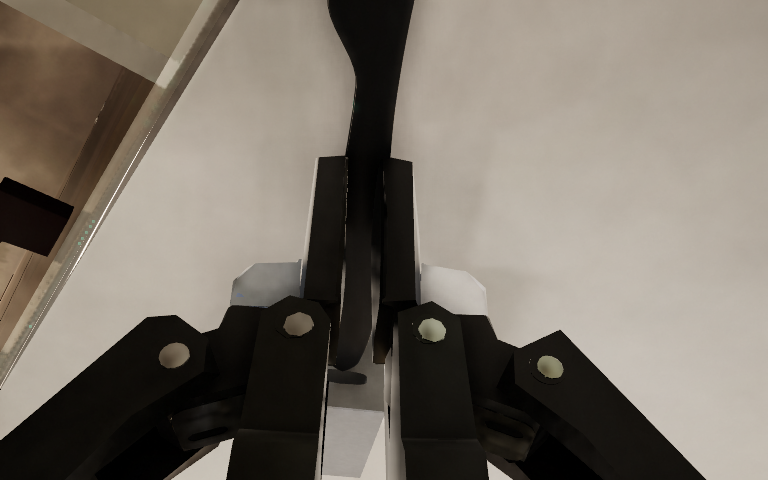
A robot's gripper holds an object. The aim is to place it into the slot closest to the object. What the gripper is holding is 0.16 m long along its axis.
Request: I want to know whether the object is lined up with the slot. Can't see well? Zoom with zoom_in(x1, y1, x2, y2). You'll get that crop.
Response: zoom_in(270, 270, 430, 430)
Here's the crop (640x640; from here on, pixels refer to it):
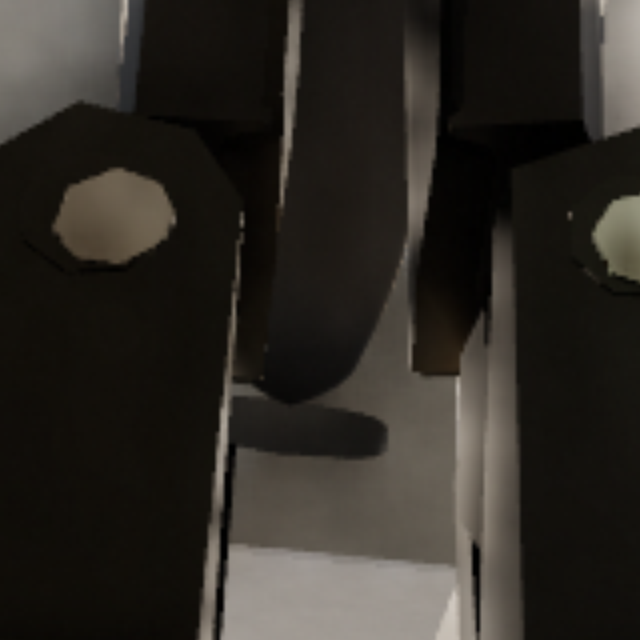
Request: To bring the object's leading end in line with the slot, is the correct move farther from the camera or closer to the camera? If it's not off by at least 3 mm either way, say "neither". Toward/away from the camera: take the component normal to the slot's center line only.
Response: neither
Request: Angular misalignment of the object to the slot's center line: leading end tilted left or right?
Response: right
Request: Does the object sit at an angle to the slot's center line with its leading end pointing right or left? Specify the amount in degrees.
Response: right, 6 degrees
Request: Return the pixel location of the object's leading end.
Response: (291, 389)
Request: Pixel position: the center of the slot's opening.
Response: (284, 426)
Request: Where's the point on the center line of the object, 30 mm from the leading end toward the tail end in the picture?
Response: (320, 108)
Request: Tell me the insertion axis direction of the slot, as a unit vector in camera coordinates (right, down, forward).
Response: [-0.20, 0.69, 0.70]
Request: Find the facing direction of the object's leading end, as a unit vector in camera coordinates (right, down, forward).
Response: [-0.10, 0.70, 0.70]
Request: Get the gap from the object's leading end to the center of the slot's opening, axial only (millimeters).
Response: 1.7 mm
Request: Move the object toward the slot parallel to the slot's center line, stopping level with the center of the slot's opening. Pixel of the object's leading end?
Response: (287, 403)
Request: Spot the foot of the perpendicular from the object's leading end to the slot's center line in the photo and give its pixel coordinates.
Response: (288, 413)
